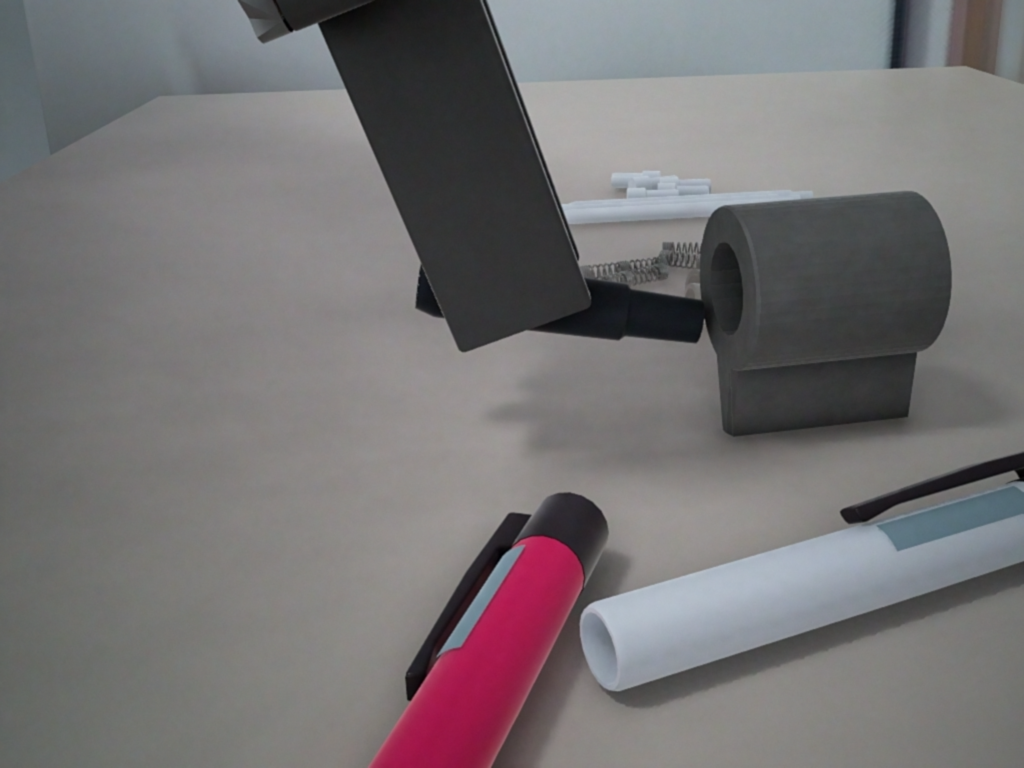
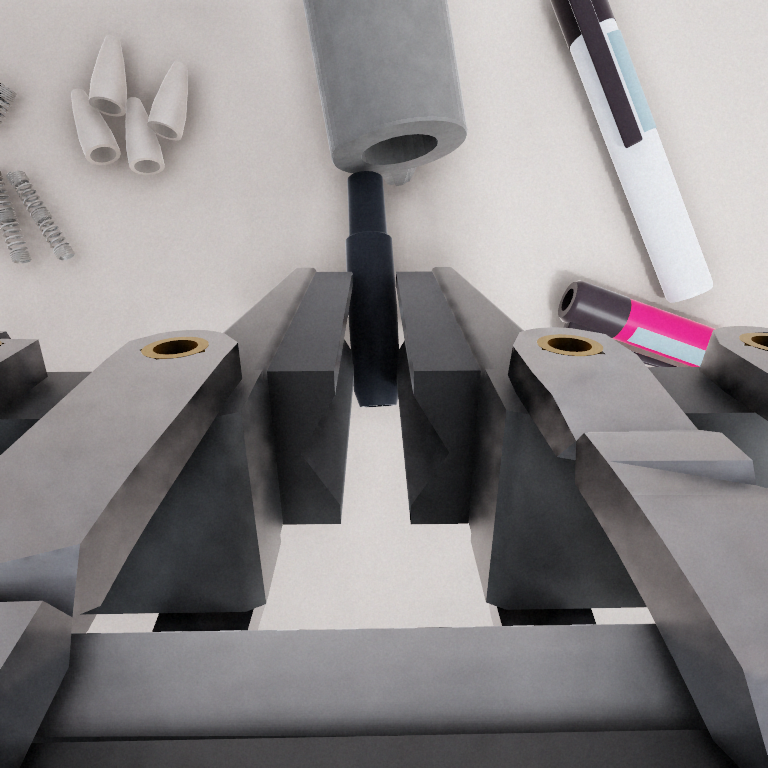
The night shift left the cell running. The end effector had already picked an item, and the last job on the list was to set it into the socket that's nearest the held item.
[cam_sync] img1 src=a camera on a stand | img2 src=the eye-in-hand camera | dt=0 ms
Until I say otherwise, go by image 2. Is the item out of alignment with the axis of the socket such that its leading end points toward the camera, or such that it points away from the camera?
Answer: Away
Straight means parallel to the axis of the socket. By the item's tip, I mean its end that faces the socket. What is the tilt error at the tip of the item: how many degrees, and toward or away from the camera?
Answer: 11° away from the camera
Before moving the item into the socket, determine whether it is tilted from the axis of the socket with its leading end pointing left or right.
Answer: Right
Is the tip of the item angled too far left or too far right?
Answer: Too far right
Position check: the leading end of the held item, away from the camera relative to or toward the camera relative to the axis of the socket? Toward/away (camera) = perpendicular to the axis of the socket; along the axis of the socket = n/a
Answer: Away
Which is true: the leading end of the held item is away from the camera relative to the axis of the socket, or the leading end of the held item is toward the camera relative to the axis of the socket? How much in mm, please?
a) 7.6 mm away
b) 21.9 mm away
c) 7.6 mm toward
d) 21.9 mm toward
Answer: a
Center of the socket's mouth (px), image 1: (726, 288)
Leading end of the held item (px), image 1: (698, 321)
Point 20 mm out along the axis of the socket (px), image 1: (613, 299)
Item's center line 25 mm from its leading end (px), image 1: (561, 304)
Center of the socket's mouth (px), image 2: (399, 150)
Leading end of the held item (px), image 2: (365, 179)
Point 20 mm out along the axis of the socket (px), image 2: (415, 248)
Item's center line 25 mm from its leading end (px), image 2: (371, 289)
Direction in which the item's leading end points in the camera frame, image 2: [-0.06, -0.99, 0.09]
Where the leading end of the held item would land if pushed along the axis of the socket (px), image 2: (363, 169)
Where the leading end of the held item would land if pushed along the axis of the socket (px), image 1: (709, 320)
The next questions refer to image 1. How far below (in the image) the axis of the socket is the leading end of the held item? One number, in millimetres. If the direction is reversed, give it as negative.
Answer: 5.3
